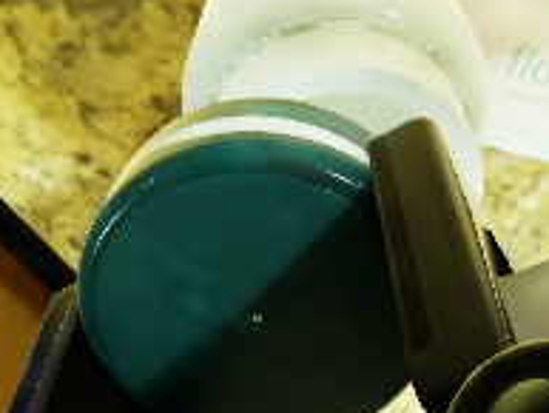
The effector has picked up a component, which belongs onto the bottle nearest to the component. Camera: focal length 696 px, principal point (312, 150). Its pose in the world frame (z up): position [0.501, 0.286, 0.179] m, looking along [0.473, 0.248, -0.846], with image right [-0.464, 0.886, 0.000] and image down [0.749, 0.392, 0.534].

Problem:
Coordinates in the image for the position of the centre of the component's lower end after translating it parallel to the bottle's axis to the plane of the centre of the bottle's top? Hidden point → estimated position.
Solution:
(272, 207)
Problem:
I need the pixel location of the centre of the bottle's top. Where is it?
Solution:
(341, 195)
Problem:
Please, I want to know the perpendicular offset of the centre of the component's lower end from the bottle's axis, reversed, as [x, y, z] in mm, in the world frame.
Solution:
[-6.1, 7.4, 0.0]
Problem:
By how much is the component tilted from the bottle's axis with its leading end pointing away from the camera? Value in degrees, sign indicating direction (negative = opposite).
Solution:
7
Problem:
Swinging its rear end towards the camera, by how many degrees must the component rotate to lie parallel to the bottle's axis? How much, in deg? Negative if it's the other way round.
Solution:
-7
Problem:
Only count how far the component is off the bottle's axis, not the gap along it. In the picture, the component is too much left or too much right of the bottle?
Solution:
Too much left
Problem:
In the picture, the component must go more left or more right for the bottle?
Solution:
More right
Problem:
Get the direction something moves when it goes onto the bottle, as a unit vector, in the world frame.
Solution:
[0.00, 0.00, -1.00]
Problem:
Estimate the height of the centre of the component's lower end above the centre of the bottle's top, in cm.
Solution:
0.80 cm
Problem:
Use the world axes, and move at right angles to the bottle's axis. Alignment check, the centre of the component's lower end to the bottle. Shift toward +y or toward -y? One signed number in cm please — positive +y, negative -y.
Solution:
0.74
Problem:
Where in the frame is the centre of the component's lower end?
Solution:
(269, 245)
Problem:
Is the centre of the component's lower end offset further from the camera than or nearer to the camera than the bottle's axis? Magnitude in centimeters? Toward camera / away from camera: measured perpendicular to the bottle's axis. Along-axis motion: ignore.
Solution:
further, 0.21 cm
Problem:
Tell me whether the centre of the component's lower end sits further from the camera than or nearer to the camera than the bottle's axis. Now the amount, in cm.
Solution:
further, 0.21 cm
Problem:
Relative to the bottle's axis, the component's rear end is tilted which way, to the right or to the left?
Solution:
left
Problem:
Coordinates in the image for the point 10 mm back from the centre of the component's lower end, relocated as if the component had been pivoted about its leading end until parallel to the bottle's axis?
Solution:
(264, 302)
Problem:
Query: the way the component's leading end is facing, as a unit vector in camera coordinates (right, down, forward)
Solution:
[0.03, -0.42, 0.91]
